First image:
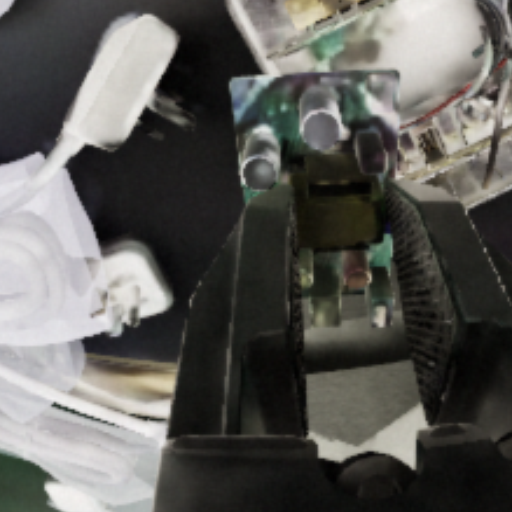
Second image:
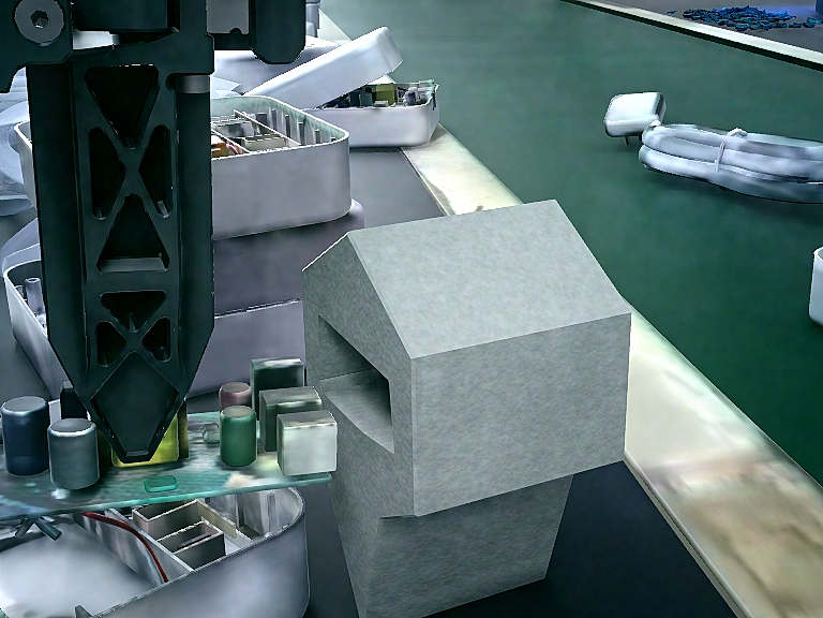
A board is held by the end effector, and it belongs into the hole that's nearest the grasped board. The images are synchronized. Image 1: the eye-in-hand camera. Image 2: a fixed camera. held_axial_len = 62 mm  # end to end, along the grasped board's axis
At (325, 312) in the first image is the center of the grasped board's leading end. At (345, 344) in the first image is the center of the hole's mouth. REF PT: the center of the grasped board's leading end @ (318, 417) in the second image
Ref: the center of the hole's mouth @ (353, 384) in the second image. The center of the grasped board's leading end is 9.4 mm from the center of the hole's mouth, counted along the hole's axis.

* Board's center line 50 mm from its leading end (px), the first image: (319, 138)
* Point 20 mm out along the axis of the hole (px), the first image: (333, 290)
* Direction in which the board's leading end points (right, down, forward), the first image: [0.04, 0.86, 0.51]
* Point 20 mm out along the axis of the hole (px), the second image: (260, 404)
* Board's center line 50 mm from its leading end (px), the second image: (58, 443)
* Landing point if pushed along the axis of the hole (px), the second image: (360, 408)
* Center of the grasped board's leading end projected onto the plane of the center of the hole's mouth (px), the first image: (331, 336)

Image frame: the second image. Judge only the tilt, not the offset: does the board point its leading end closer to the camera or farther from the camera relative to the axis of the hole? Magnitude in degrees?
Closer, 6.3 degrees

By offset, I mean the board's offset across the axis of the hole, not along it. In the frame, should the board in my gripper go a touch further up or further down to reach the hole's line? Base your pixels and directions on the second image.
up

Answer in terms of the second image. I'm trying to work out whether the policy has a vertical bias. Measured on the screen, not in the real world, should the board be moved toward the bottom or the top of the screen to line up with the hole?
Top

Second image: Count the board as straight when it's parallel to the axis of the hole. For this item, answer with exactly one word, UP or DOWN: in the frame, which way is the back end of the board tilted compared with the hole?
UP

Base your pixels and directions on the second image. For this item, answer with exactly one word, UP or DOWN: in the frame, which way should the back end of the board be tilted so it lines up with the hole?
DOWN

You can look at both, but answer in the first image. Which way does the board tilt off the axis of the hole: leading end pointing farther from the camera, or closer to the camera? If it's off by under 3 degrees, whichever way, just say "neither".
Farther

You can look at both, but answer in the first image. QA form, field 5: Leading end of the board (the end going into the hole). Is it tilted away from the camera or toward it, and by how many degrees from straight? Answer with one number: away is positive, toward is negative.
4.2°
